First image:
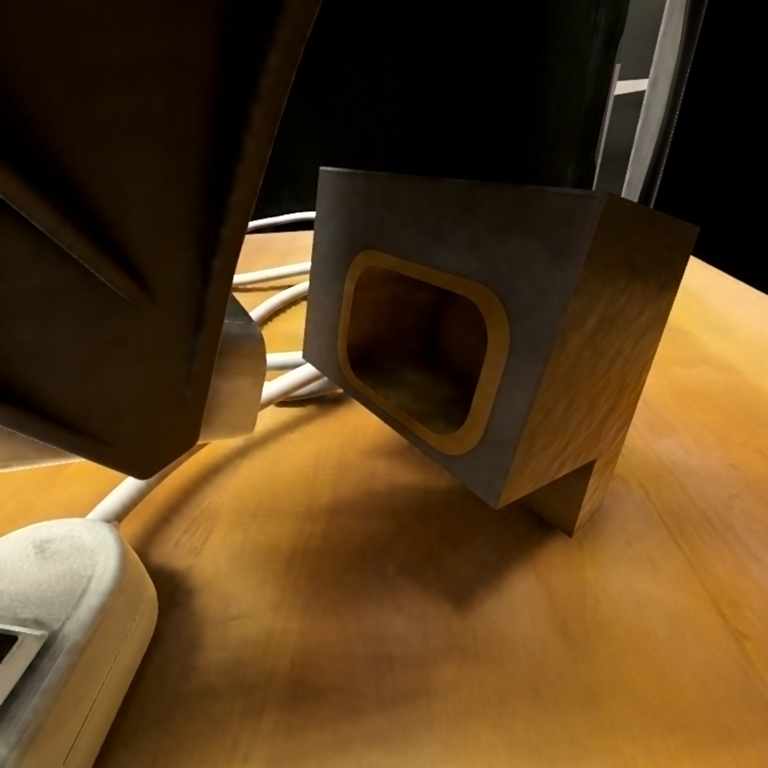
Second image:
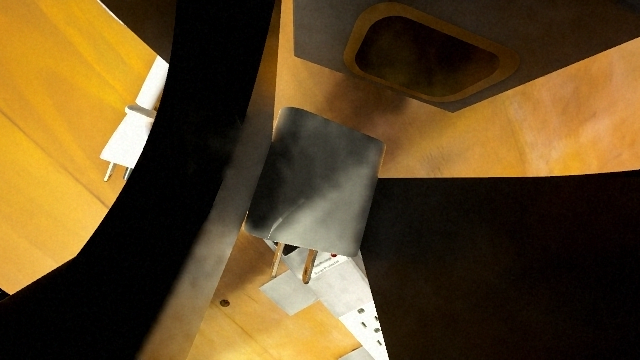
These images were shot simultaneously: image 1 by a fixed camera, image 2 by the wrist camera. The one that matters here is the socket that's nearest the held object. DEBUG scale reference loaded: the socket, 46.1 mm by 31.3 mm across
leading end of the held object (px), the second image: (330, 134)
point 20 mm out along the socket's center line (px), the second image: (404, 116)
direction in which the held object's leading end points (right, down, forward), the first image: [0.77, -0.06, 0.63]
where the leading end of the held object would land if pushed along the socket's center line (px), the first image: (344, 342)

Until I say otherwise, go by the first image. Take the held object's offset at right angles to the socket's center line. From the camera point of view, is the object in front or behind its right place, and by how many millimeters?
Behind, 25 mm

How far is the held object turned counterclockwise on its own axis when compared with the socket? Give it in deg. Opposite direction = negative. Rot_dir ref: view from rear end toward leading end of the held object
-8

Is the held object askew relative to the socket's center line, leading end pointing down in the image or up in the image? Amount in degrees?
down, 4°

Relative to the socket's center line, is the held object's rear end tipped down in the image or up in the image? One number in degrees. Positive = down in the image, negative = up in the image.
-4
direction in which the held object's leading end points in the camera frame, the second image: [0.28, -0.96, 0.09]
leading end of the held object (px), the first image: (228, 351)
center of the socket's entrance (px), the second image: (418, 65)

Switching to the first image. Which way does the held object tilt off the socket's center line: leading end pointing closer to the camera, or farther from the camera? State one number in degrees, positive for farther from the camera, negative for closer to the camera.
1
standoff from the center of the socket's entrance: 33 mm
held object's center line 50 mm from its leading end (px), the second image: (294, 259)
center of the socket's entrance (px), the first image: (403, 345)
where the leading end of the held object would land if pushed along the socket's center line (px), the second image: (352, 56)

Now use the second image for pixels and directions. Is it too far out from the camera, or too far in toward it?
Too far out from the camera, 1 mm.

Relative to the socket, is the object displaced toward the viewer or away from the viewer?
Away from the viewer

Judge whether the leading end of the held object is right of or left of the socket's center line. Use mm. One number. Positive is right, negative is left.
-25

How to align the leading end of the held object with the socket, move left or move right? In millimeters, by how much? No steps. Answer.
right, 25 mm
